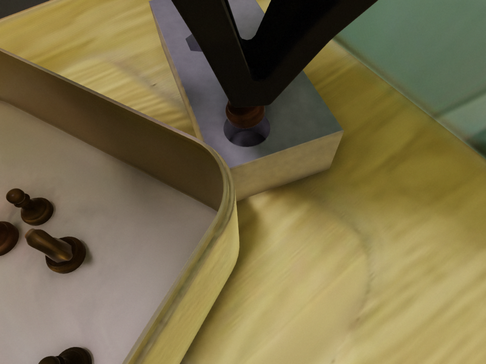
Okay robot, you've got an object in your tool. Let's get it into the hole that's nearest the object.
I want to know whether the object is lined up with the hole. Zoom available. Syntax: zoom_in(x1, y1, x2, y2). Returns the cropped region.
zoom_in(190, 80, 290, 180)
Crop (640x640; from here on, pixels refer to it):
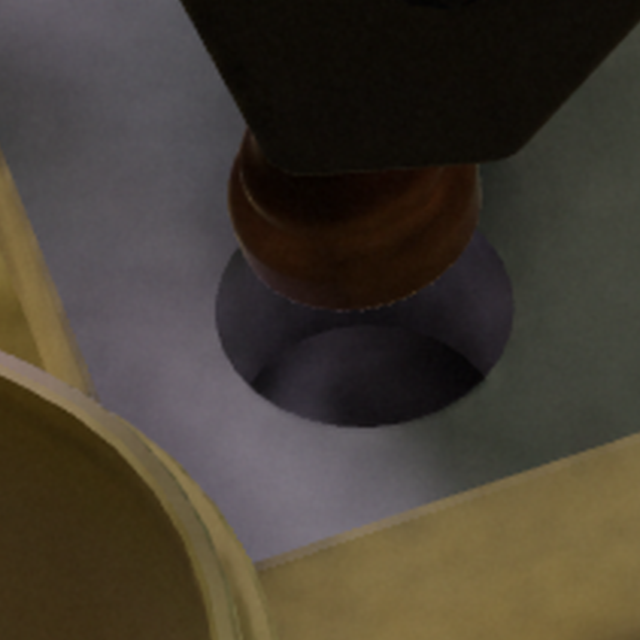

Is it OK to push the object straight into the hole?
Not yet. Swing the object's upper end 9.2 deg to the right, pivoting on its lower end. Then guide it straight in.

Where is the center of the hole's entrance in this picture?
(364,304)

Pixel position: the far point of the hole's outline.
(360,190)

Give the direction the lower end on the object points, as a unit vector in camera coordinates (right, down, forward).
[0.19, 0.46, 0.87]

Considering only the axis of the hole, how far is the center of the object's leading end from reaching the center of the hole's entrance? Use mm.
8.0 mm

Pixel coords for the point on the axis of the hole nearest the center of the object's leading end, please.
(361,224)
